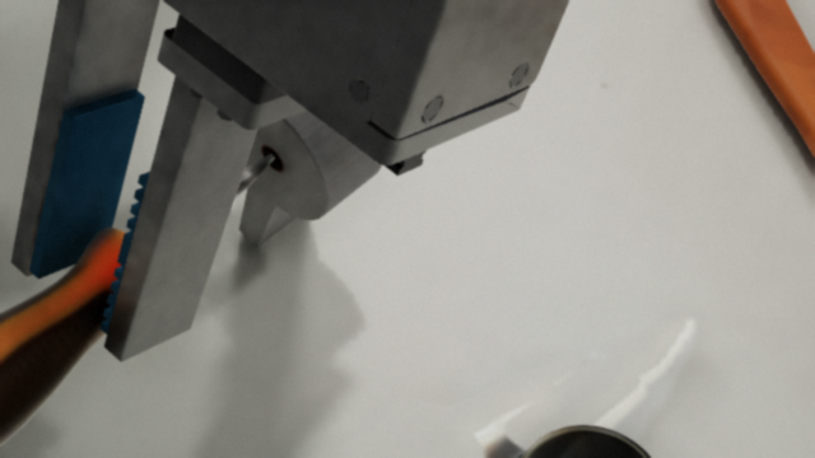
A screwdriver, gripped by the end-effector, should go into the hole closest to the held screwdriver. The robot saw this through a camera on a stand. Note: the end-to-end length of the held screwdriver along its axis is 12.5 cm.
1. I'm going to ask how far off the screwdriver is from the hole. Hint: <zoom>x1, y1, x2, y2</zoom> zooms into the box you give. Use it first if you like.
<zoom>190, 100, 320, 230</zoom>
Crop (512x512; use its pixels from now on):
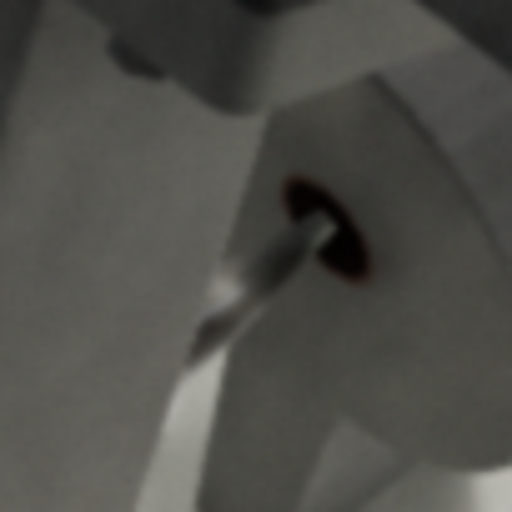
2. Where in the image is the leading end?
[325, 221]
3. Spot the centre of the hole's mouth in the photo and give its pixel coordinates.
[327, 229]
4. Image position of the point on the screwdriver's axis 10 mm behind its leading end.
[211, 311]
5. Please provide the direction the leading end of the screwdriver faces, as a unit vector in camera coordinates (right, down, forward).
[0.67, -0.59, 0.45]
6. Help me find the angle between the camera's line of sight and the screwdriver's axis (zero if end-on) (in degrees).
65.6°
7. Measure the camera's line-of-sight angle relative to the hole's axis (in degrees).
65.1°
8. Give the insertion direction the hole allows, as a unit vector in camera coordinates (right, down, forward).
[0.69, -0.57, 0.46]
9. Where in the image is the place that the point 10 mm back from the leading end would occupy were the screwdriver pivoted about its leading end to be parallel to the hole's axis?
[209, 308]
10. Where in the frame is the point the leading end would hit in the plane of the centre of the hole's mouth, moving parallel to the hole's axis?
[331, 216]
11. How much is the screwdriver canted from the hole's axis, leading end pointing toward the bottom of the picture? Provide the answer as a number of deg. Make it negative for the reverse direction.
-1.5
